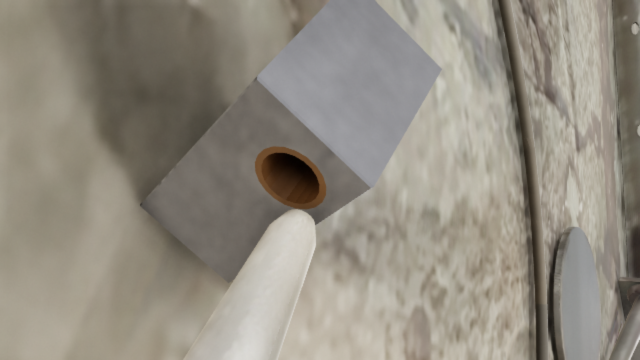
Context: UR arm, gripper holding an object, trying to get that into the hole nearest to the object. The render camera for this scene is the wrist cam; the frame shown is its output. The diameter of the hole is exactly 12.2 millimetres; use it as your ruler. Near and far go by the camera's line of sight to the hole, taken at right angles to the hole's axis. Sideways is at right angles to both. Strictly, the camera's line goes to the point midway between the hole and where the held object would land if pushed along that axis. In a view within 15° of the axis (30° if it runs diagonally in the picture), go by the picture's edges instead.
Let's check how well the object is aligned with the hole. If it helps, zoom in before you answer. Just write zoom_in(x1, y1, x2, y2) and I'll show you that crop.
zoom_in(160, 70, 450, 360)
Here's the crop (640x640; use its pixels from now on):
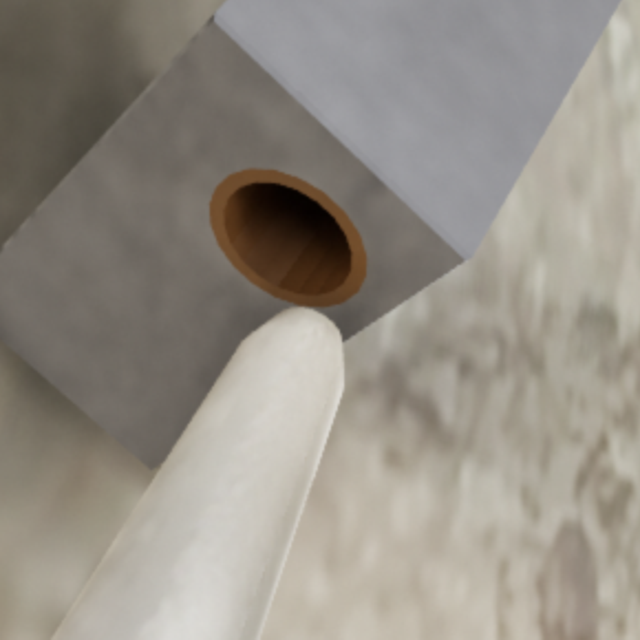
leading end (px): (309, 332)
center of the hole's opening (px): (286, 240)
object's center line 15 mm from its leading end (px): (250, 452)
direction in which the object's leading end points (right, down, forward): [0.27, -0.56, 0.78]
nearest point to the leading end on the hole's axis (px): (260, 275)
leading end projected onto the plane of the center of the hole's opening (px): (333, 296)
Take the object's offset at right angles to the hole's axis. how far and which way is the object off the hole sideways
6.1 mm right
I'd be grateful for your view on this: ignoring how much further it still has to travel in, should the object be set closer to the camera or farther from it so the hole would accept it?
closer
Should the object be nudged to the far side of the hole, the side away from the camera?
No
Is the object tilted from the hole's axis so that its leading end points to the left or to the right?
left
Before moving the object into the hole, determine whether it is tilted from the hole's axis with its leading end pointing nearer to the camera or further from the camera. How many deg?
9° further
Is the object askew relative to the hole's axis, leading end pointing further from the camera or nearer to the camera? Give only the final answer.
further
